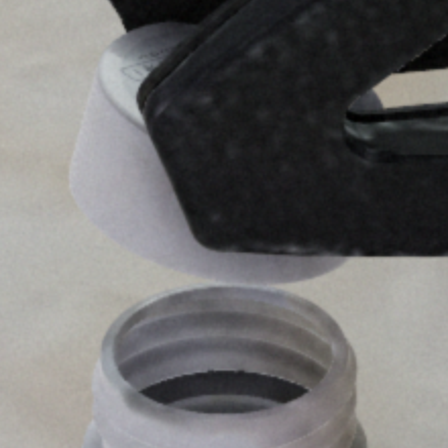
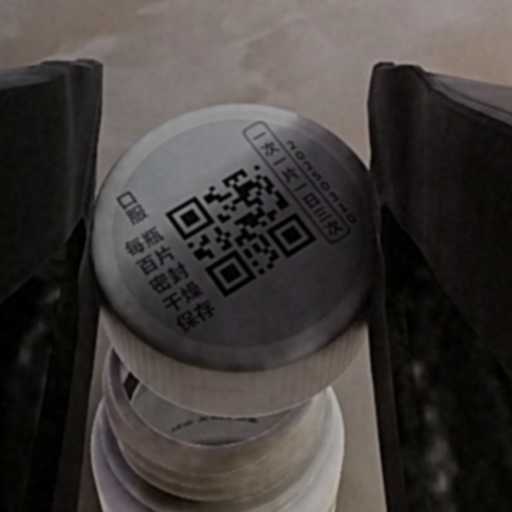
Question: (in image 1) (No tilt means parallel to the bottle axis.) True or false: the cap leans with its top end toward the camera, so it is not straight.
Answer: False

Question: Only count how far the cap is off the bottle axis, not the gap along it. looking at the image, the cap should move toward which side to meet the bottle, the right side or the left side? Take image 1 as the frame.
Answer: the right side

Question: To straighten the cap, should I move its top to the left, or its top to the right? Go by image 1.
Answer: Top to the left

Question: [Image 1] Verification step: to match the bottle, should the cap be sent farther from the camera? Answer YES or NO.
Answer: NO
